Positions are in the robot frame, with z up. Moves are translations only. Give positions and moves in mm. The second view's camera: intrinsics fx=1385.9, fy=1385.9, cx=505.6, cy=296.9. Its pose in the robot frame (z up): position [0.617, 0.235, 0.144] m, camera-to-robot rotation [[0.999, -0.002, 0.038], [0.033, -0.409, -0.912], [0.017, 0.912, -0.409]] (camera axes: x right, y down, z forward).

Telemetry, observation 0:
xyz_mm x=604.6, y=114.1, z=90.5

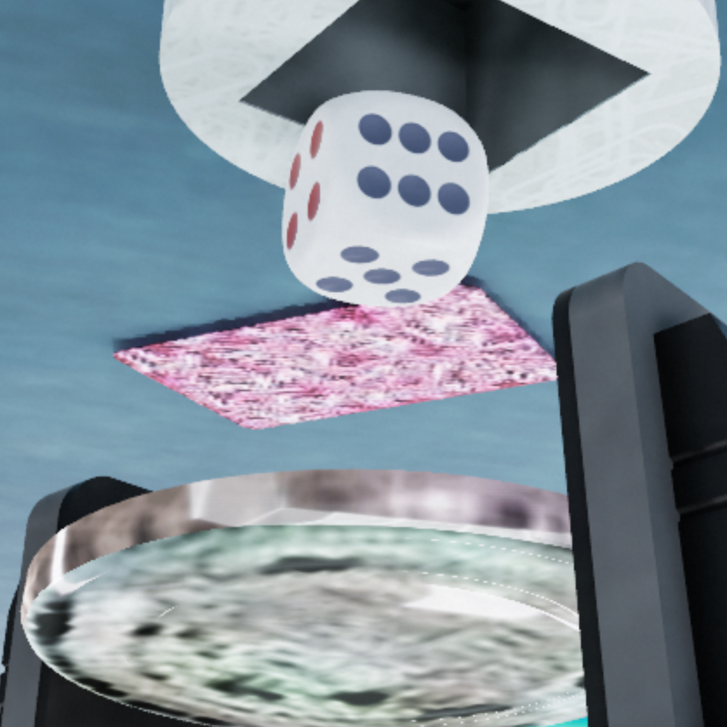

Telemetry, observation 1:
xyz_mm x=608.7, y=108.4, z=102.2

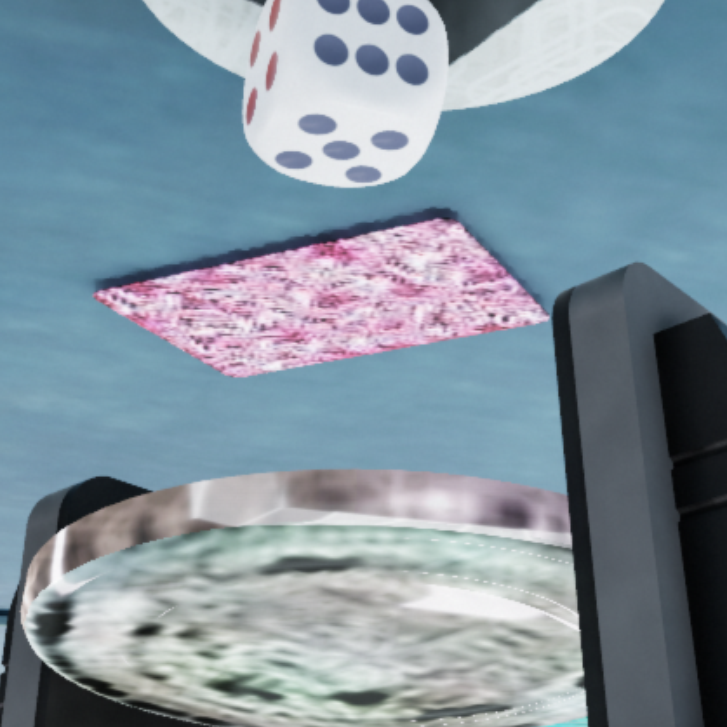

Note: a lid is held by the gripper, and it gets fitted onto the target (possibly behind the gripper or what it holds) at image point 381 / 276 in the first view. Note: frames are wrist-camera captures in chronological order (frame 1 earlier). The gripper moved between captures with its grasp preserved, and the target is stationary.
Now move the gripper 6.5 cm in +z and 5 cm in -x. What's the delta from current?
x=-50.0, y=0.0, z=65.0
